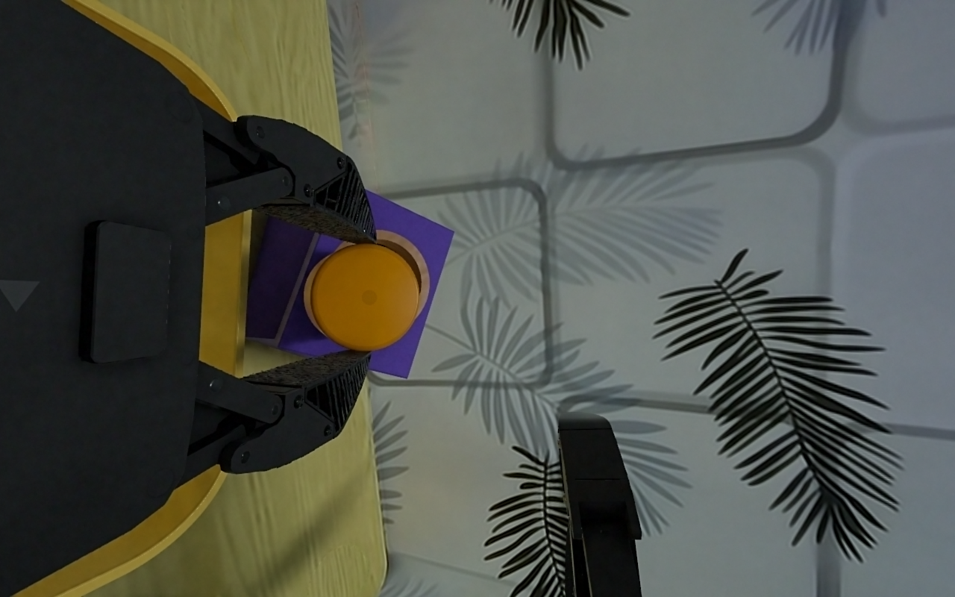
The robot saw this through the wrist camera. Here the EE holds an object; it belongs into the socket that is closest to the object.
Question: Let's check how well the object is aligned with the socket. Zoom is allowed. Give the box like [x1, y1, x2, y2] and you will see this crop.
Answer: [220, 150, 490, 420]
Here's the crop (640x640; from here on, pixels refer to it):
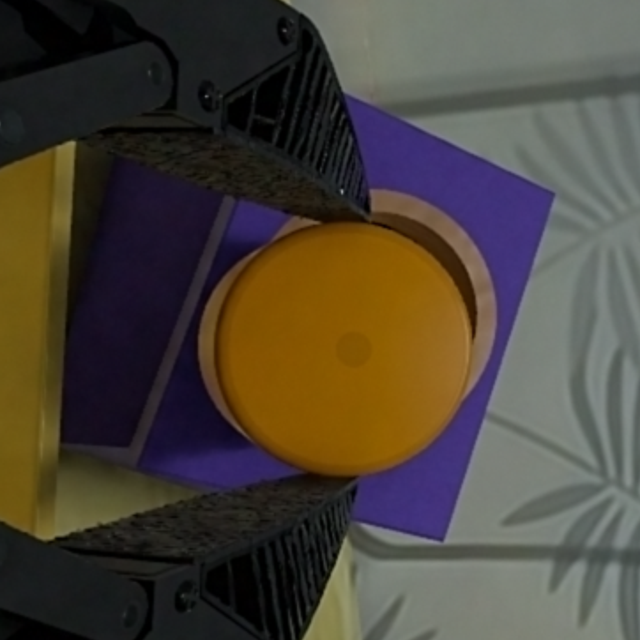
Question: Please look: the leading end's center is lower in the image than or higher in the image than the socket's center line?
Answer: lower
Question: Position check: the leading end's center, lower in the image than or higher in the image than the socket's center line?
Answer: lower
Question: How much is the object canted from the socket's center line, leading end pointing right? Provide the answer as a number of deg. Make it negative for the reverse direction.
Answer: 0
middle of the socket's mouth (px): x=381, y=313
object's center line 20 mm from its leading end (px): x=335, y=348
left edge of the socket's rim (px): x=273, y=313
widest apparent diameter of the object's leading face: 226 px
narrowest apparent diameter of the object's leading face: 218 px
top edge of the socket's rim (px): x=380, y=211
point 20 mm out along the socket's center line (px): x=402, y=312
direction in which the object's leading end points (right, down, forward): [-0.50, -0.02, 0.87]
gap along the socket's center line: 19.5 mm
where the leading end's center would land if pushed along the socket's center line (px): x=301, y=345
